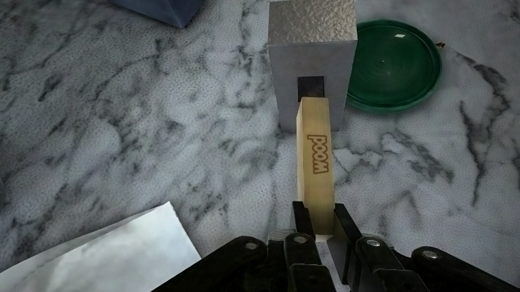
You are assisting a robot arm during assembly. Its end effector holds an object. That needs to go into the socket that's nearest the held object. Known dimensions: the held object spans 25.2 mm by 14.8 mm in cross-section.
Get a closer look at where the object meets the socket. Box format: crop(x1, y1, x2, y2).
crop(180, 30, 440, 290)
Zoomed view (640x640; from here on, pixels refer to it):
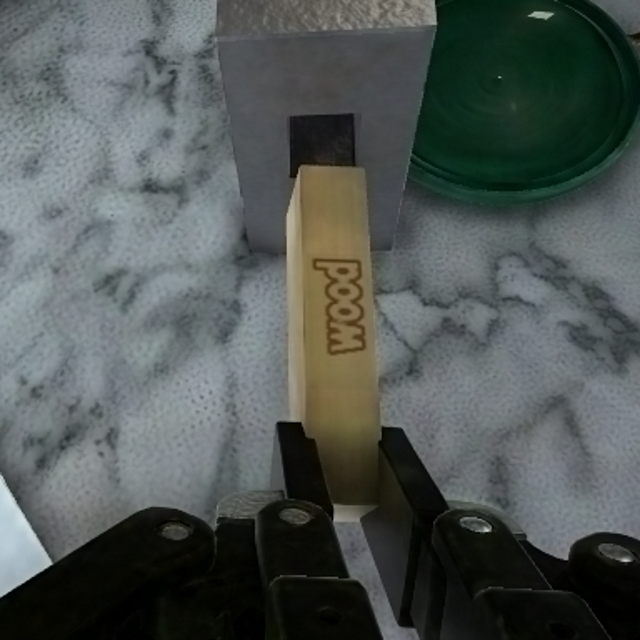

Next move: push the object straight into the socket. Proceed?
No. Twist the object 9° anticlockwise, as seen from its rear end. Then slide it straight in.

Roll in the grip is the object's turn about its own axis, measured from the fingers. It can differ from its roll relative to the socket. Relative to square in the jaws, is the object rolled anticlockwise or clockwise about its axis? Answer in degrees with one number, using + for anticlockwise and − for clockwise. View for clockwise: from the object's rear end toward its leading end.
0
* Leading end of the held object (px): (323, 192)
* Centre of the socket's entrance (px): (323, 148)
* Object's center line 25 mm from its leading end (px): (326, 289)
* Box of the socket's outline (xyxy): [286, 113, 362, 178]
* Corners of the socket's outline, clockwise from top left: (286, 116), (362, 113), (356, 176), (289, 178)
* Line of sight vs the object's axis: 60°
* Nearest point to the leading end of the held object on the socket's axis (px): (324, 191)
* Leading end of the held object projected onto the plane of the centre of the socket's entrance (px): (322, 149)
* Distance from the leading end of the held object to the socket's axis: 0.6 mm
